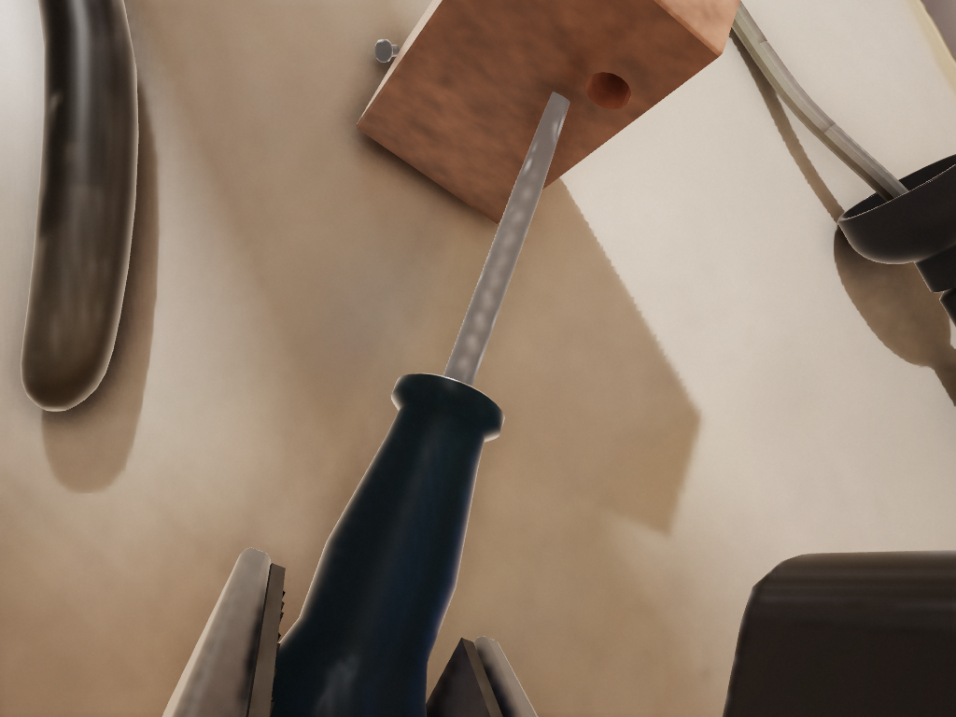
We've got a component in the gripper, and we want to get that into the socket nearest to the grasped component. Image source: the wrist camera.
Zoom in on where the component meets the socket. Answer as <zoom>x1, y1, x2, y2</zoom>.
<zoom>460, 50, 660, 250</zoom>
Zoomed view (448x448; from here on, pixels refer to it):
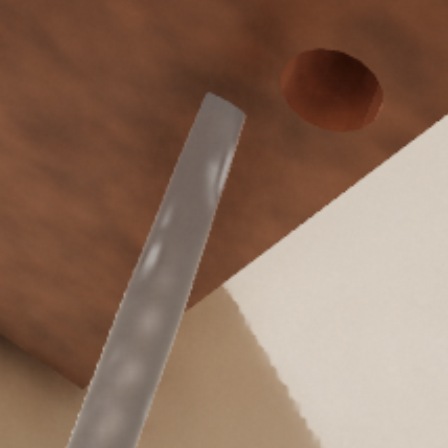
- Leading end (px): (226, 104)
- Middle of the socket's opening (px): (331, 91)
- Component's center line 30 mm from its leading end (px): (125, 381)
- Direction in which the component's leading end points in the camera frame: [0.31, -0.87, 0.39]
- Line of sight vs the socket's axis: 45 degrees
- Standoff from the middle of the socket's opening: 2.2 mm
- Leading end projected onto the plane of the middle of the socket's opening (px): (234, 86)
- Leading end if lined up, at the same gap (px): (323, 109)
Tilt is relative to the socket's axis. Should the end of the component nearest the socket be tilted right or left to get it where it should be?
right
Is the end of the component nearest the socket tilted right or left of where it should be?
left
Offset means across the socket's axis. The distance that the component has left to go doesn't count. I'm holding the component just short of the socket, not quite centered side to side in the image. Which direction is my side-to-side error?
Leftward.
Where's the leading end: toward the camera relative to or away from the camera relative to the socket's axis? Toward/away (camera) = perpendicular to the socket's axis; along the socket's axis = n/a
Away
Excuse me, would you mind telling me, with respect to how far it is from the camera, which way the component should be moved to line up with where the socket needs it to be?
Nearer the camera
